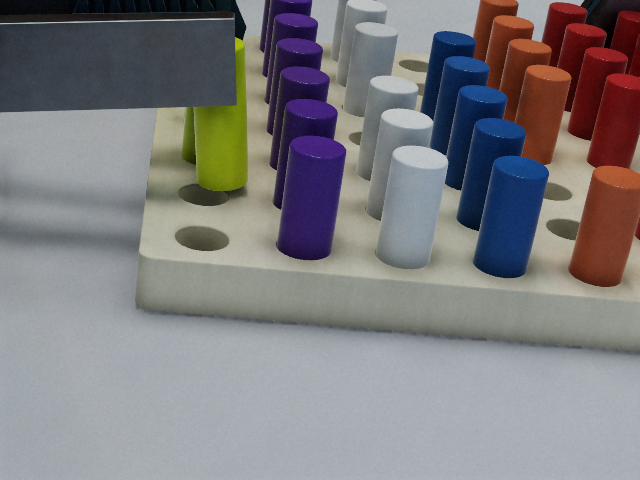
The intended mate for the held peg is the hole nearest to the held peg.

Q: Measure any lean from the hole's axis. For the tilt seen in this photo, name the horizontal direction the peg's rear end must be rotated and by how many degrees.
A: Right, 7°

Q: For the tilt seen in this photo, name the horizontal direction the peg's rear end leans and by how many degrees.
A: Left, 7°

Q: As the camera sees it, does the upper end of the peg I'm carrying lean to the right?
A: No

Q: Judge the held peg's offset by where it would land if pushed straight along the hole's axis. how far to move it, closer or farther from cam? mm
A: closer, 5 mm

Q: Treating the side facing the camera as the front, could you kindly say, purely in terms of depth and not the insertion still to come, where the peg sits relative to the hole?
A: Behind it

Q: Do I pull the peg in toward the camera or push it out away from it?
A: Pull it in toward the camera, 5 mm.

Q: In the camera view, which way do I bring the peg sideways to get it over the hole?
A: To the left
